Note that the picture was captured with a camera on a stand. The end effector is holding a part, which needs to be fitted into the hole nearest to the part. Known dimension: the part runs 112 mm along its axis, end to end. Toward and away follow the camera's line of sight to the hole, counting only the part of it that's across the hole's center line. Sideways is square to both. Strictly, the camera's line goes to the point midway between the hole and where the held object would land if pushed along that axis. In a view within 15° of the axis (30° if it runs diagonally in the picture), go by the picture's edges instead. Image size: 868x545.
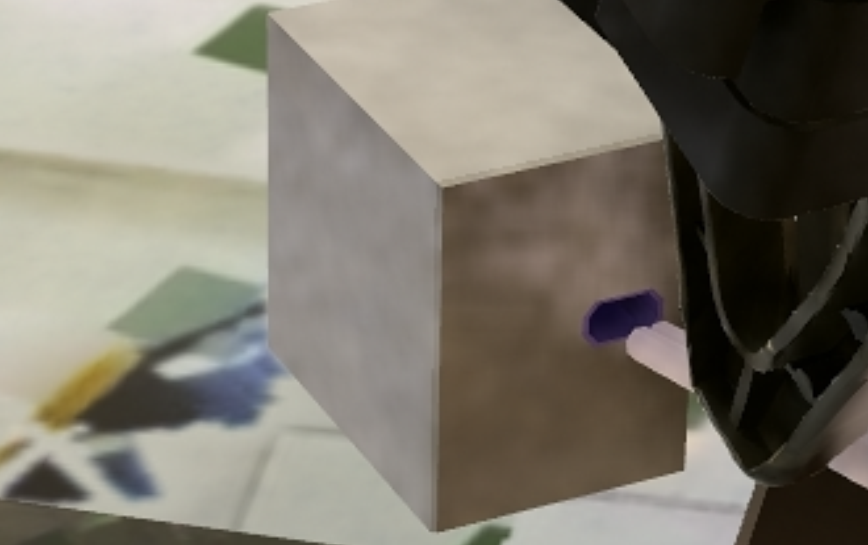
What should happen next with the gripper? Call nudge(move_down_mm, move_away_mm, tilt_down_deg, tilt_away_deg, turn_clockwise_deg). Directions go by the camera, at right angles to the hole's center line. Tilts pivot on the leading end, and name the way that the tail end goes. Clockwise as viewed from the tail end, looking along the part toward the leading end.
nudge(0.2, -3.4, 10, 8, 0)
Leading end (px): (650, 340)
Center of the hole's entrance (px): (623, 317)
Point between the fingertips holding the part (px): (796, 417)
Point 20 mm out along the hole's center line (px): (732, 425)
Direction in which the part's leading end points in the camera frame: [-0.47, -0.23, 0.85]
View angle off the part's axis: 34°
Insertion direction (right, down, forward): [-0.45, -0.44, 0.78]
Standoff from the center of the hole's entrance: 0.8 mm
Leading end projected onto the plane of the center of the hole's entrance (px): (645, 336)
